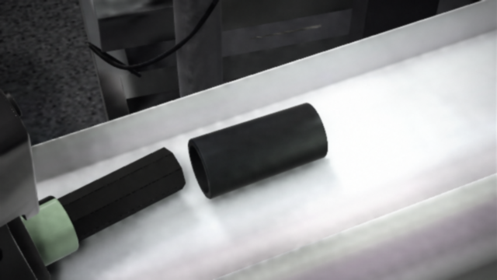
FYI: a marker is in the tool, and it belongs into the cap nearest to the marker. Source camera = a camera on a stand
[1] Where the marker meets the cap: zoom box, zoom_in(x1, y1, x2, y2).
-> zoom_in(0, 20, 260, 280)
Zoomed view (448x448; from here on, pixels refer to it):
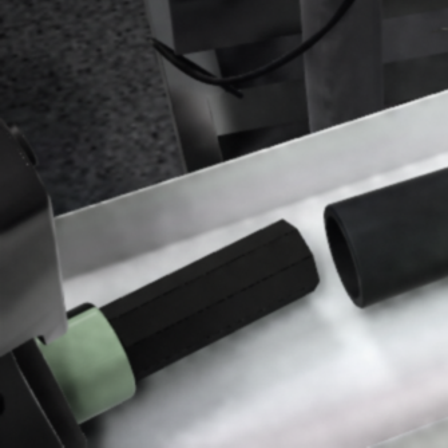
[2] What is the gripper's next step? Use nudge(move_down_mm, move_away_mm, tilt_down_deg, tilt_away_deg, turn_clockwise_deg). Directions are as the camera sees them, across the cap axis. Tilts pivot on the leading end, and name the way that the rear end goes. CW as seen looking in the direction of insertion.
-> nudge(2.9, -3.8, -7, 9, 0)
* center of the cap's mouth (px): (342, 257)
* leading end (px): (298, 254)
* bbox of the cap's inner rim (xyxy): [326, 215, 359, 298]
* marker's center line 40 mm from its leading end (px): (92, 357)
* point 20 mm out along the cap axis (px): (233, 294)
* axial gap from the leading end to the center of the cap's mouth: 6.5 mm
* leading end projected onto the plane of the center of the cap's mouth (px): (333, 243)
